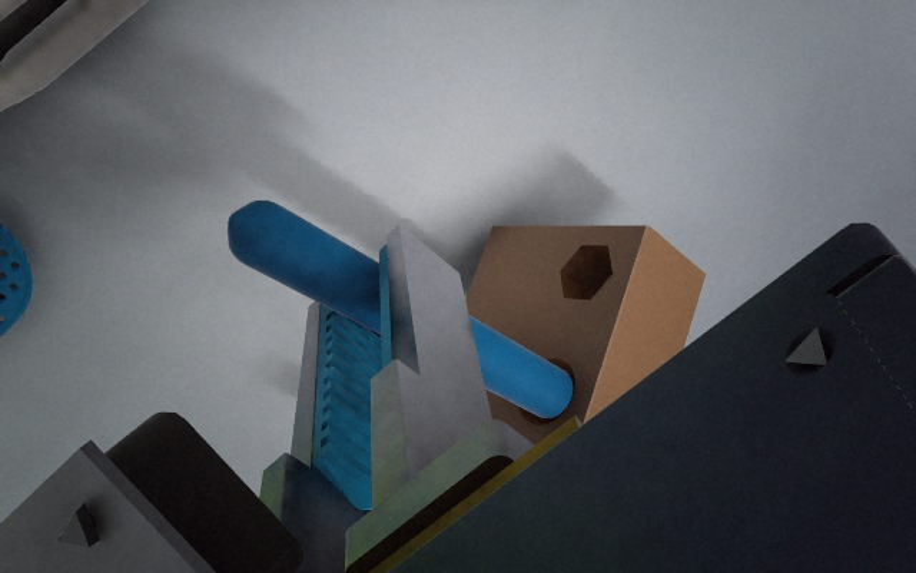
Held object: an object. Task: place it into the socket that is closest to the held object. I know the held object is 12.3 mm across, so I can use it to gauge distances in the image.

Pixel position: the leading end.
[552, 393]
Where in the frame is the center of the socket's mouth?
[546, 391]
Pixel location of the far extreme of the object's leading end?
[535, 383]
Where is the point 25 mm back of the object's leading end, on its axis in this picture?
[485, 357]
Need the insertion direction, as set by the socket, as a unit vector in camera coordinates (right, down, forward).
[0.65, 0.42, 0.63]
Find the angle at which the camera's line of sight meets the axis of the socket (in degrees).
44
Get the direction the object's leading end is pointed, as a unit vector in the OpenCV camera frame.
[0.64, 0.39, 0.66]
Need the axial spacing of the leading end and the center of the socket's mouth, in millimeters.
1
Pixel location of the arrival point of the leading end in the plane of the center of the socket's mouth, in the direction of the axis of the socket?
[554, 395]
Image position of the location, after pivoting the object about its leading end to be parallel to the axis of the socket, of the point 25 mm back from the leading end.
[484, 353]
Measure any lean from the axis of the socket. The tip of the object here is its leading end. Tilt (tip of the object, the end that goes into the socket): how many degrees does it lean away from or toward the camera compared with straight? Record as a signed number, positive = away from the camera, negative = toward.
2°
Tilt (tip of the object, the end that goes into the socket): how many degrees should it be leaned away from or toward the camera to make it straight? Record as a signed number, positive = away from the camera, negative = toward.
-2°
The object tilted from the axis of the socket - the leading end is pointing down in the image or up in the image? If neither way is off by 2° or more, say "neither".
neither
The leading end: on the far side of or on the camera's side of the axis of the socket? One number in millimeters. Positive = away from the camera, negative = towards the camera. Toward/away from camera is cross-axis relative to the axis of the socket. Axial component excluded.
-3
